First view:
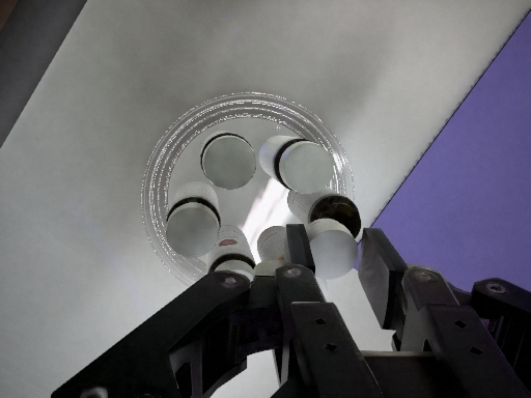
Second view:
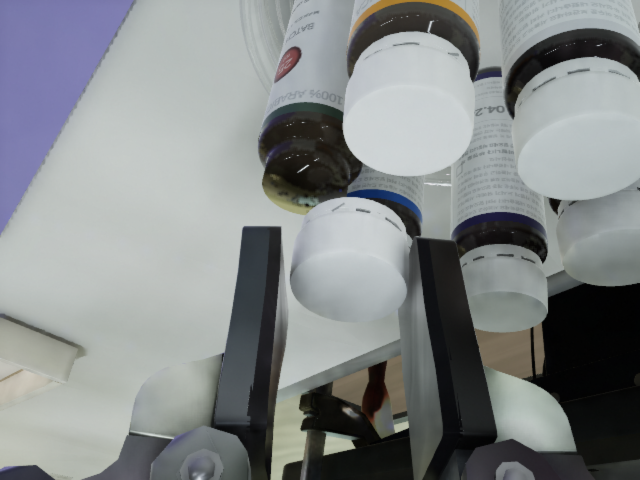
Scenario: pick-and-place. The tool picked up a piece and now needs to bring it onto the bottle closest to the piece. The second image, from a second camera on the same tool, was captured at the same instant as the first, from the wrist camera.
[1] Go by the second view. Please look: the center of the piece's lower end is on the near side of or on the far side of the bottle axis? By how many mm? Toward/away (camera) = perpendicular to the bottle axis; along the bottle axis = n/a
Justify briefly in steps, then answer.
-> The second view: leading end at (353,234), bottle at (304,189)
The first view: leading end at (323,241), bottle at (341,225)
Let g be the gap along the axis, d the offset away from the second view's camera, and s the offset to the right in the second view
s ≈ 11.2 mm
In the second view it looks 6.8 mm out along the axis: 0.78 g + 0.62 d - 0.04 s = 6.8
In the first view it looks 9.8 mm across the axis (down is positive): -0.83 d + 0.55 s = 9.8
Solving: g = 12.8 mm, d = -4.4 mm
So: Near side, 4.4 mm

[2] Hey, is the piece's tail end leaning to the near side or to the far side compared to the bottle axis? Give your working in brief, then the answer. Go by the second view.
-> If it were straight, the piece would be seen about 55° from end-on
It's seen about 48° from end-on
Its tail end leans 55 - 48 = 7° to the near side, so its leading end points to the far side
So: Near side
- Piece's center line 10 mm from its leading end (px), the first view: (329,251)
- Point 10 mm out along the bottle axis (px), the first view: (348,230)
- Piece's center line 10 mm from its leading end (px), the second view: (349,275)
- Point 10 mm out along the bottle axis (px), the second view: (296,227)
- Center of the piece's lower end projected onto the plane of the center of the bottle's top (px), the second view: (359,185)
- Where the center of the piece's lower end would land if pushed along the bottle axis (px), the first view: (315,234)
